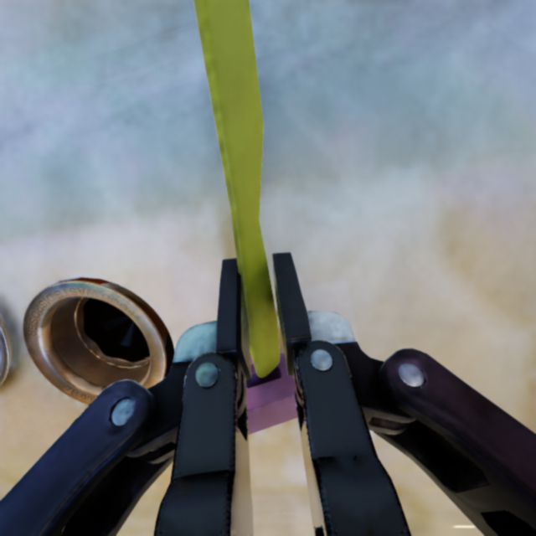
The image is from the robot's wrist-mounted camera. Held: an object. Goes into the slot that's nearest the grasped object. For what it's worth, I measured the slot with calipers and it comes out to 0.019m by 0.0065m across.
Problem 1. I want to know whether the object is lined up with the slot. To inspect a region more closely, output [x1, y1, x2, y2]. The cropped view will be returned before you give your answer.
[210, 290, 340, 420]
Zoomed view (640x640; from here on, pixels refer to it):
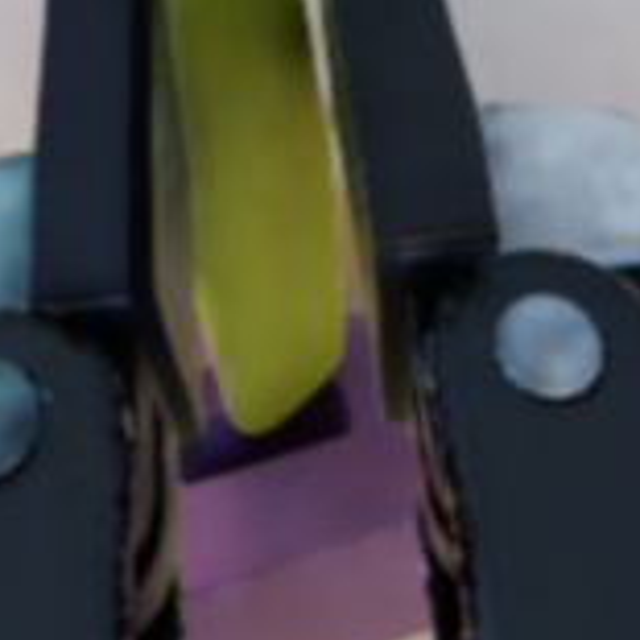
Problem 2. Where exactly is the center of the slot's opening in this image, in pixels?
[260, 430]
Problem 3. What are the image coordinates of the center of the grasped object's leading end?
[290, 399]
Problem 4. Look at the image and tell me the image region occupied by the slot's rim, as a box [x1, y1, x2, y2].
[168, 381, 351, 483]
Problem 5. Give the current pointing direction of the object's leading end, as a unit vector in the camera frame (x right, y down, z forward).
[0.09, 0.82, 0.56]
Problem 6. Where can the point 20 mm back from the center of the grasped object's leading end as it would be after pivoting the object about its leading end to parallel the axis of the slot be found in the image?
[271, 282]
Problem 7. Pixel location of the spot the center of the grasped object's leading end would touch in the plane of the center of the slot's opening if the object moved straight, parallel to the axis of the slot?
[295, 429]
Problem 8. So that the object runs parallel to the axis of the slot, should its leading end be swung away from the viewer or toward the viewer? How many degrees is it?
Away, 3 degrees
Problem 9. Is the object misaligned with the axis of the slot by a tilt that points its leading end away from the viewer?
No
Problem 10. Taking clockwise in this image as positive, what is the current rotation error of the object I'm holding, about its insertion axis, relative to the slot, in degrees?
-28°
